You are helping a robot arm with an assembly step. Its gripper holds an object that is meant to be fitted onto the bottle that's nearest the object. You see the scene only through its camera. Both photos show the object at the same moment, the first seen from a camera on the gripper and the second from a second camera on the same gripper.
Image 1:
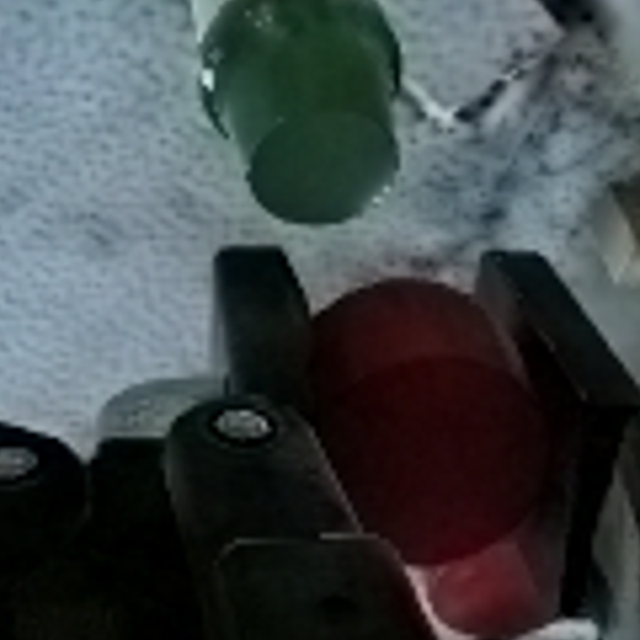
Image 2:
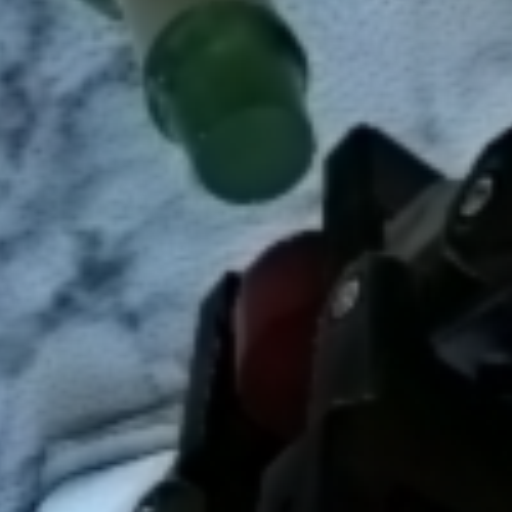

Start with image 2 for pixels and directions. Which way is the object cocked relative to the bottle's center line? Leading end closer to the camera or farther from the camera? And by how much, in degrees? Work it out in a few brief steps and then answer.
If it were straight, the object would be seen about 45° from end-on
It's seen about 37° from end-on
Its tail end leans 45 - 37 = 8° closer to the camera, so its leading end points farther from the camera
Final answer: 8° farther
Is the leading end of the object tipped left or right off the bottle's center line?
right
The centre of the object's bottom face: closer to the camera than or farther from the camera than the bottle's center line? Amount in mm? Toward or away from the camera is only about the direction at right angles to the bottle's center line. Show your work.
Image 2: leading end at [330, 304], bottle at [256, 156]
Image 1: leading end at [397, 379], bottle at [323, 169]
Let g be the gap along the axis, d the offset away from image 2's camera, and s the offset to the right in image 2
s ≈ 1.8 mm
In image 2 it looks 20.2 mm out along the axis: 0.62 g + 0.78 d - 0.01 s = 20.2
In image 1 it looks 2.4 mm across the axis (right is positive): -0.79 d + 0.61 s = 2.4
Solving: g = 34.7 mm, d = -1.6 mm
Final answer: 1.6 mm closer
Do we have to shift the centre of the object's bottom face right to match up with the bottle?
no
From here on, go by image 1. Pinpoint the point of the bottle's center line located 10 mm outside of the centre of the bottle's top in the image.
[336, 224]
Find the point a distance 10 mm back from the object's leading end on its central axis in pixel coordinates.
[415, 437]
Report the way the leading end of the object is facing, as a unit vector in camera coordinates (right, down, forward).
[0.00, -0.43, 0.90]
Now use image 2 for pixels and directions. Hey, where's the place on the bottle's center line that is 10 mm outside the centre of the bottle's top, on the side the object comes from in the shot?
[273, 198]
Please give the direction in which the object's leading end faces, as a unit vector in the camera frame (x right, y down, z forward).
[-0.11, -0.61, 0.79]
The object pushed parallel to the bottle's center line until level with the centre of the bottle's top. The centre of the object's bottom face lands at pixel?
[264, 143]
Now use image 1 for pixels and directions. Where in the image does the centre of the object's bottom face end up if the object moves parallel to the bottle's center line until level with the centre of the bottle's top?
[343, 167]
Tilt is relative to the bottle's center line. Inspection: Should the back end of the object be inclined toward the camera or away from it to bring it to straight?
The back end should be inclined 13° away from the camera.
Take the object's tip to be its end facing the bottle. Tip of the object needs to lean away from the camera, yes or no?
No
